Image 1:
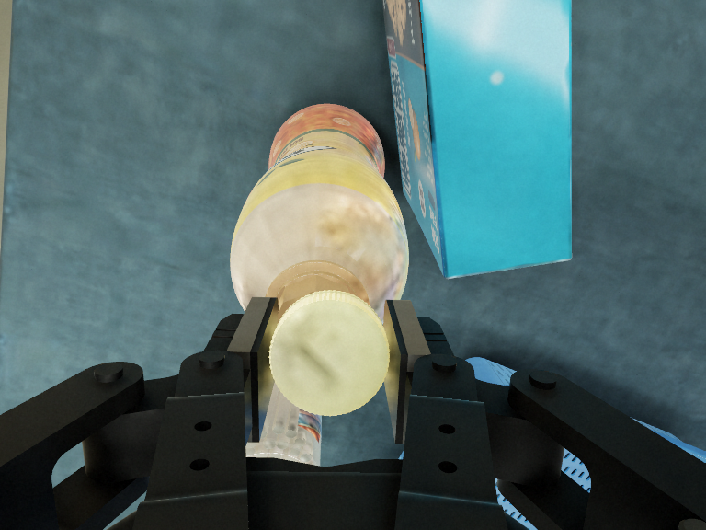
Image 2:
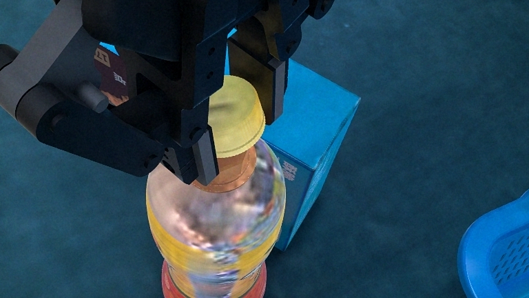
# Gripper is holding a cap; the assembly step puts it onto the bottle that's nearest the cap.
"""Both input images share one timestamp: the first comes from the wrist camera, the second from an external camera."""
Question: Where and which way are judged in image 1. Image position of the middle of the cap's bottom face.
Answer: x=330, y=346
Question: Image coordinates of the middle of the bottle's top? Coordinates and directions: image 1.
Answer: x=315, y=331
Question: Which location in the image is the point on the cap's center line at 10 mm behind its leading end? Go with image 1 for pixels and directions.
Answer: x=330, y=354
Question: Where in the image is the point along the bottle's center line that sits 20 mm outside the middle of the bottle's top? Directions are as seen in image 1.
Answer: x=314, y=372
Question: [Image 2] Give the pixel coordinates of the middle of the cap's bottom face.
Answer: x=226, y=126
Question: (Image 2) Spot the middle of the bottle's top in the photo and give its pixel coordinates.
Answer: x=218, y=142
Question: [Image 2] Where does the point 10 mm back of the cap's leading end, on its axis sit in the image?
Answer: x=220, y=109
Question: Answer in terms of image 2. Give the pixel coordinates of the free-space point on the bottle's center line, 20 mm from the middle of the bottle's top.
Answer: x=220, y=117
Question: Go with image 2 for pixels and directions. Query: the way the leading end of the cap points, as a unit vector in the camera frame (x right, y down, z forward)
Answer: [0.17, 0.62, 0.76]
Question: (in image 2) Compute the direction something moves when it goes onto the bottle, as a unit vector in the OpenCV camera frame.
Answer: [-0.10, 0.45, 0.89]
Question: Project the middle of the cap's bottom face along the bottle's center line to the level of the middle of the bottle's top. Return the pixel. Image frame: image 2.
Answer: x=225, y=136
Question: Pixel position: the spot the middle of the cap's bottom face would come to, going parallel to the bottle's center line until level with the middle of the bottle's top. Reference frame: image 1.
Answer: x=330, y=331
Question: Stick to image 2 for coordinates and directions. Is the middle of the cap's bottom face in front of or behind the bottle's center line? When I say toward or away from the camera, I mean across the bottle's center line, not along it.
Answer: Behind
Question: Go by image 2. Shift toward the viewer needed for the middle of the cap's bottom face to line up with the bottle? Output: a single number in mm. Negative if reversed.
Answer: 3
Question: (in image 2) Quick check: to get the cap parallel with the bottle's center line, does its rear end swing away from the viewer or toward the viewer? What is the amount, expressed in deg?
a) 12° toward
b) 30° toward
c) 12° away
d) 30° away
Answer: a
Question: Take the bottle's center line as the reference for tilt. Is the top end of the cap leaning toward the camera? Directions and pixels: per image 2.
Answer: No
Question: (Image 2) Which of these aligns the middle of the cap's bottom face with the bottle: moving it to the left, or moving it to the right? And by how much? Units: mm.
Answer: 3 mm left
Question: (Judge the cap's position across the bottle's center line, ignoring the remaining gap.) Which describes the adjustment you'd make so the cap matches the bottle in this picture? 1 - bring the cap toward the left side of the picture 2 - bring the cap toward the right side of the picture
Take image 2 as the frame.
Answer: 1
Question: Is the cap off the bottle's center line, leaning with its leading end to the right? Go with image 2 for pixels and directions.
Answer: Yes
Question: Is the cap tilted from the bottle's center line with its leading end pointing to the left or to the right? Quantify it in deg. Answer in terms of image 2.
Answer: 16° right
